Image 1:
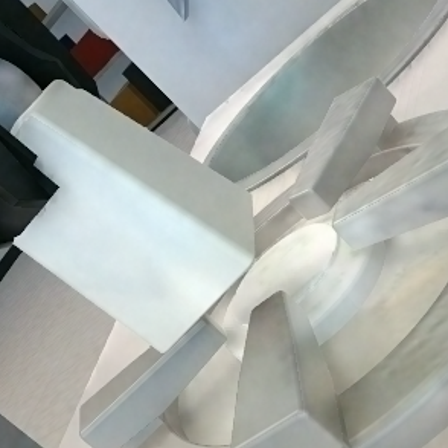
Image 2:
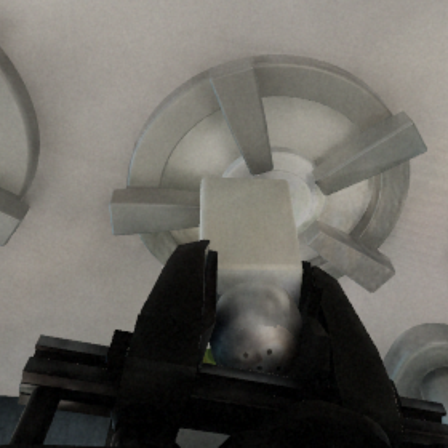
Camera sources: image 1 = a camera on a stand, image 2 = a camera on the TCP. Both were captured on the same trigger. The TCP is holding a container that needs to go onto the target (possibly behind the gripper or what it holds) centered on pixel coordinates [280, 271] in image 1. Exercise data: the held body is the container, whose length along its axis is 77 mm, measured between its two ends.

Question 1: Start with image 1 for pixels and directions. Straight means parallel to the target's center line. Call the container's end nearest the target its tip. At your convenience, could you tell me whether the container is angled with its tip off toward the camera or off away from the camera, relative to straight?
Toward
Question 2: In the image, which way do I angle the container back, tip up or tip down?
Tip down
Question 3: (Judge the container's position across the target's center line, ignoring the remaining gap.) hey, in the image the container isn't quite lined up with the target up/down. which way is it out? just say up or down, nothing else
down
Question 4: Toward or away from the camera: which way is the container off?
Toward the camera
